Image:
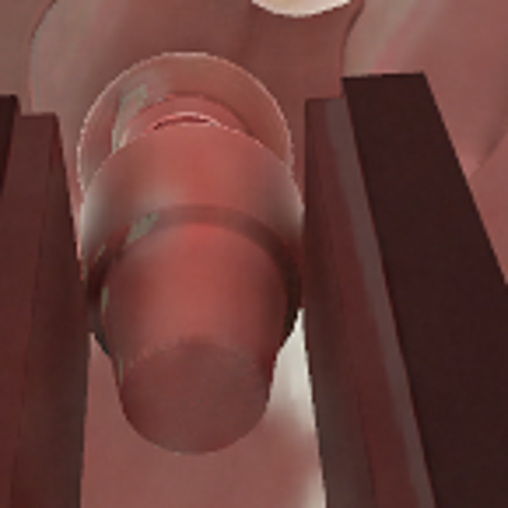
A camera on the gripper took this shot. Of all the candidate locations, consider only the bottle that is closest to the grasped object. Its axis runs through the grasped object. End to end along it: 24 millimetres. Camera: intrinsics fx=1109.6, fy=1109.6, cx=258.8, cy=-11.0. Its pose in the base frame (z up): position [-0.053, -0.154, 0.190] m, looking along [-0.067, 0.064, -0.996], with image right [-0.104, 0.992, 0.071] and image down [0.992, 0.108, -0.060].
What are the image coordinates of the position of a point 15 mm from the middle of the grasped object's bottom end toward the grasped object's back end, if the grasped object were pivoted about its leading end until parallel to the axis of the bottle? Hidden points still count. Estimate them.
[194, 251]
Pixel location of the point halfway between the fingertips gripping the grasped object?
[189, 222]
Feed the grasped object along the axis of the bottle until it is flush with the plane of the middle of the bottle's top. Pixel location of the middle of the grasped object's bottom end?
[189, 178]
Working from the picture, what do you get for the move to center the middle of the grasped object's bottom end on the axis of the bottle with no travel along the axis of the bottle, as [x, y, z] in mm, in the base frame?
[-0.3, -0.3, 0.0]
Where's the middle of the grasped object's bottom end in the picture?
[192, 221]
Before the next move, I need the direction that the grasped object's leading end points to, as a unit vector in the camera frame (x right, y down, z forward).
[-0.07, -0.31, 0.95]
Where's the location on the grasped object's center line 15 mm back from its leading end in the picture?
[194, 321]
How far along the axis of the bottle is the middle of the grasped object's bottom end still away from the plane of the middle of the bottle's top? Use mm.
Unclear from nearly end-on: roughly 33 to 48 mm. A look from the side would help.
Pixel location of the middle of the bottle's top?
[186, 175]
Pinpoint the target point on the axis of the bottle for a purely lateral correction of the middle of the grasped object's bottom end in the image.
[189, 218]
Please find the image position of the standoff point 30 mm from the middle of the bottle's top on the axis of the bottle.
[188, 210]
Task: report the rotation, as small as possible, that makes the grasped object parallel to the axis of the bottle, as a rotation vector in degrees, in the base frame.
[2, -21, 0]
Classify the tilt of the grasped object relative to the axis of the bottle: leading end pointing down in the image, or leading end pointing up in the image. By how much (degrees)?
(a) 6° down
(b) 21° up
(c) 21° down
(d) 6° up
b
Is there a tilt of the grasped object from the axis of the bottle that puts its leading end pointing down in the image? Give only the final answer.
no
